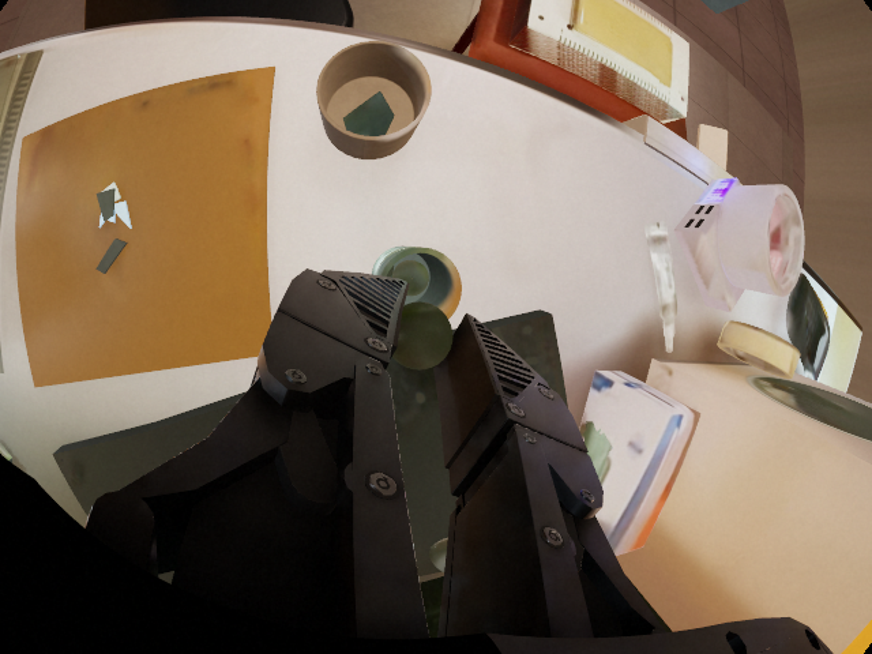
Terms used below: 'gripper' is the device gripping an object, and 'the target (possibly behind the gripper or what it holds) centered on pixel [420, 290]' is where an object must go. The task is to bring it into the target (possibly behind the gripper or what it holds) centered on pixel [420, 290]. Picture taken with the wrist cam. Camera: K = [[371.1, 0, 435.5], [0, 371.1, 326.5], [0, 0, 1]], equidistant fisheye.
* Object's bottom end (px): x=419, y=334
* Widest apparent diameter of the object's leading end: 65 px
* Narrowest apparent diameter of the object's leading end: 64 px
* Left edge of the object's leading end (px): x=386, y=335
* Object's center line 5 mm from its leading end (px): x=418, y=336
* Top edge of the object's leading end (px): x=419, y=301
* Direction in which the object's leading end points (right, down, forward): [-0.01, -0.12, 0.99]
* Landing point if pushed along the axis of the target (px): x=411, y=323
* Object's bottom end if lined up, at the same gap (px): x=429, y=296
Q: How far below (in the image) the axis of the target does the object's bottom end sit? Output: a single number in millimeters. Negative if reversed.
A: 15
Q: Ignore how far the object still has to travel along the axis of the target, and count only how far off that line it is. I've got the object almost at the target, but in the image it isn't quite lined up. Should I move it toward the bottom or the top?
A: top
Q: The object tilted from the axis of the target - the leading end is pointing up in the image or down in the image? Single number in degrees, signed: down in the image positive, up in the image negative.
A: 6
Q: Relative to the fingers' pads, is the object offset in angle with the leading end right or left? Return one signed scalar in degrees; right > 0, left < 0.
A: 7
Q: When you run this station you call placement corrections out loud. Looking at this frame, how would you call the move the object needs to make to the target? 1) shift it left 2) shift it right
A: 2
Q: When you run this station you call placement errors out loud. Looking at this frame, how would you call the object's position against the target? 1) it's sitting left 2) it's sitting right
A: 1
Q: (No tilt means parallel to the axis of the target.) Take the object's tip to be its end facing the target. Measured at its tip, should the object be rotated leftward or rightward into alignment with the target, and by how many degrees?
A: Leftward, 12°
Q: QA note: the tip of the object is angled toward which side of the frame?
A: Right
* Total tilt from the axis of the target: 13 degrees
